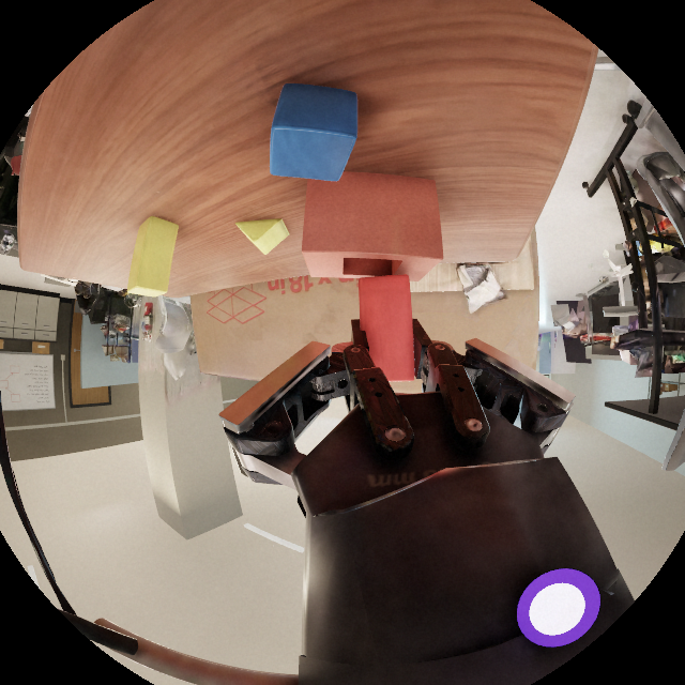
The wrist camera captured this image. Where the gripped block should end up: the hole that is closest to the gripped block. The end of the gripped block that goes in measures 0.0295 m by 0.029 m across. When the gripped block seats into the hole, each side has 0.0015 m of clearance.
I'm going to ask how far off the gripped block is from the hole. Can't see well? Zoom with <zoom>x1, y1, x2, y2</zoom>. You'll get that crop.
<zoom>280, 220, 450, 390</zoom>
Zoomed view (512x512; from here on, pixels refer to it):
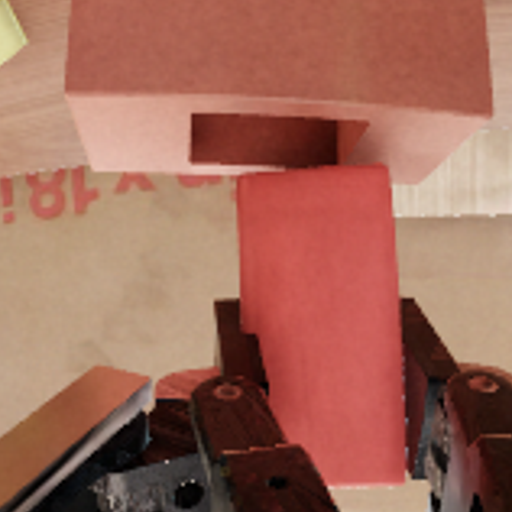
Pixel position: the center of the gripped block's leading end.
(316, 185)
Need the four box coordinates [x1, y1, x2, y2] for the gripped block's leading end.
[234, 160, 389, 206]
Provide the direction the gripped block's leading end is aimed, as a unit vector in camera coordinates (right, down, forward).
[-0.03, -1.00, 0.05]
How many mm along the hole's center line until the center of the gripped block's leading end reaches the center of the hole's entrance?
6 mm
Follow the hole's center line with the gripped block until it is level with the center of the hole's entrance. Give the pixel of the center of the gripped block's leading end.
(316, 157)
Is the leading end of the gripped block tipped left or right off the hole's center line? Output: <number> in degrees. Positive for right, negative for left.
-3.4
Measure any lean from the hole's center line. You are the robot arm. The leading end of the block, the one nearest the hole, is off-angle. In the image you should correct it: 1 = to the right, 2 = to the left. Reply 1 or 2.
1
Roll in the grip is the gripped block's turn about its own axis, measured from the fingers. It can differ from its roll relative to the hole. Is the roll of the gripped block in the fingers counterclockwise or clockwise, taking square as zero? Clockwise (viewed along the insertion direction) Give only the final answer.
Counterclockwise
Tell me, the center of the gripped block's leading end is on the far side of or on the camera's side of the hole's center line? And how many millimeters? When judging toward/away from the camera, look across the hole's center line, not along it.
9 mm to the far side
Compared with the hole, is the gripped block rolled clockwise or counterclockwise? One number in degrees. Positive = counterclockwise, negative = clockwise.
13.0
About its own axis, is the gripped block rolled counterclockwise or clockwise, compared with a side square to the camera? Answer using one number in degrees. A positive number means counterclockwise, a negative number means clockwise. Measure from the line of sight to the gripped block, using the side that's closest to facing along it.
2.5
